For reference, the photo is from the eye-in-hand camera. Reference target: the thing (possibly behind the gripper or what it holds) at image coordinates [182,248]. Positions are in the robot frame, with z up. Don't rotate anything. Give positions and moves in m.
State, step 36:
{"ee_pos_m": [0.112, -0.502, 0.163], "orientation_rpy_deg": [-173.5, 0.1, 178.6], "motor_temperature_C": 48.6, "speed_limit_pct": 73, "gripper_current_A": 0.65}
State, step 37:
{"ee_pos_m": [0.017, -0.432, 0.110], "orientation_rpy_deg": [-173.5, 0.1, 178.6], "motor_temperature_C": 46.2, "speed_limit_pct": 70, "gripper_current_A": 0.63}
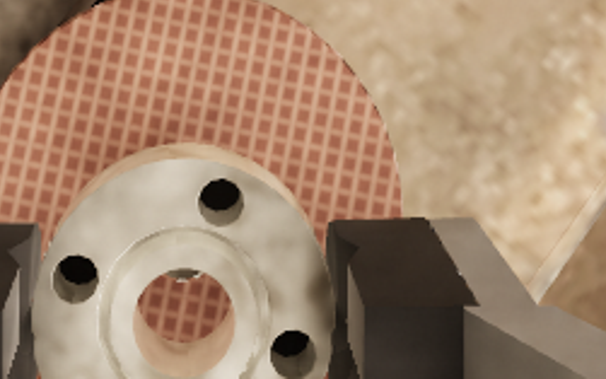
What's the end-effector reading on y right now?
-0.432
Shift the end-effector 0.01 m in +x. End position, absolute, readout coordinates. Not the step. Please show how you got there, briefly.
Now at [0.017, -0.432, 0.110]
Move by [0.010, 0.000, 0.000]
x: 0.017 + 0.010 = 0.027
y: -0.432 + 0.000 = -0.432
z: 0.110 + 0.000 = 0.110
Answer: [0.027, -0.432, 0.110]
